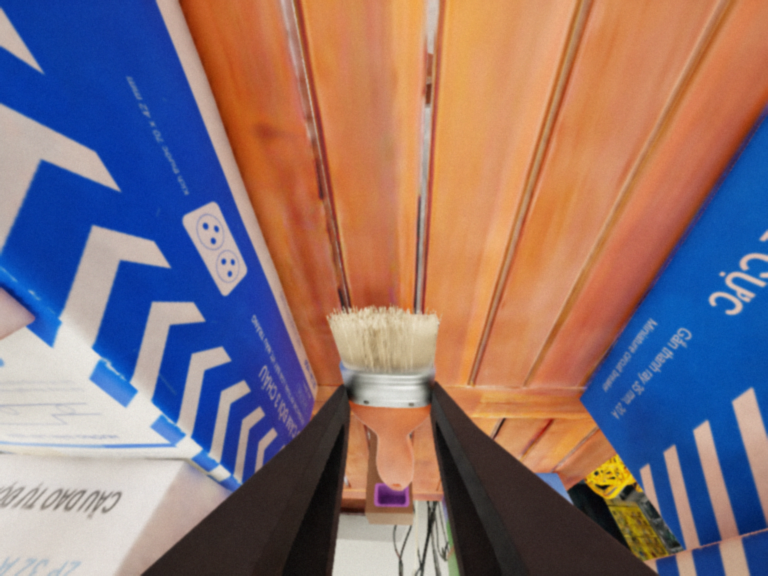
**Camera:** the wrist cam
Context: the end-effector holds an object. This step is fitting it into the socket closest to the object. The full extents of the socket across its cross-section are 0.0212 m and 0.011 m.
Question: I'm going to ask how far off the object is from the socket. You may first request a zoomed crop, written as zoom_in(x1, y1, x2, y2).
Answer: zoom_in(340, 430, 440, 530)
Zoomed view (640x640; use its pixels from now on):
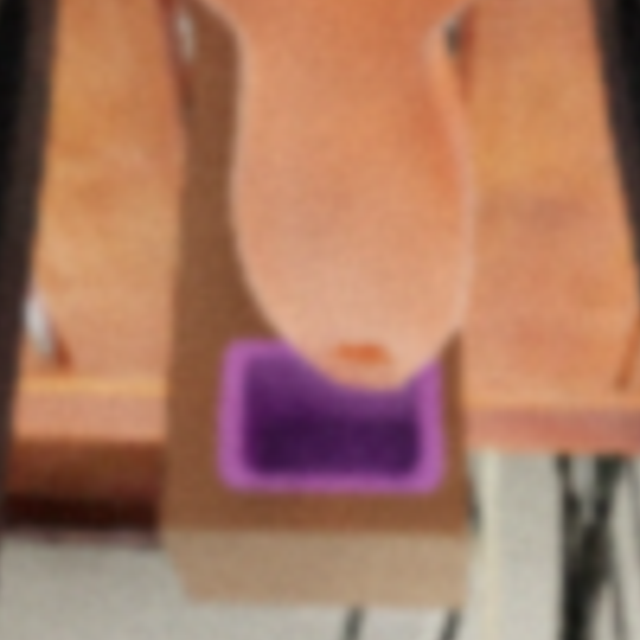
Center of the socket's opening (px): (330, 414)
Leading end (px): (368, 349)
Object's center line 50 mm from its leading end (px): (352, 168)
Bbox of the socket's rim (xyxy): [239, 354, 421, 477]
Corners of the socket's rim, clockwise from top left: (244, 354), (417, 357), (421, 477), (239, 473)
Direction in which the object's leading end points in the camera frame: [0.06, 0.81, 0.58]
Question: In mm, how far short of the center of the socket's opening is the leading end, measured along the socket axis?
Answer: Unclear when looking along the axis: about 18 to 43 mm. A side view would settle it.
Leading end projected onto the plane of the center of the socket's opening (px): (373, 411)
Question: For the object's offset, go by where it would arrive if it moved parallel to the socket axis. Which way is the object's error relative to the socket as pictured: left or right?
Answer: Right
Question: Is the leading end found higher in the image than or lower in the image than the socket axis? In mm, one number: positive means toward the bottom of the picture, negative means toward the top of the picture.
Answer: -0.2
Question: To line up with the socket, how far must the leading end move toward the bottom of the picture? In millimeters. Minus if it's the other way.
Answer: +0.2
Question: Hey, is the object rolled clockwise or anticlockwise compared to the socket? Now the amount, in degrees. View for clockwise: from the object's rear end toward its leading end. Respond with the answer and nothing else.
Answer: Clockwise, 2.8 deg
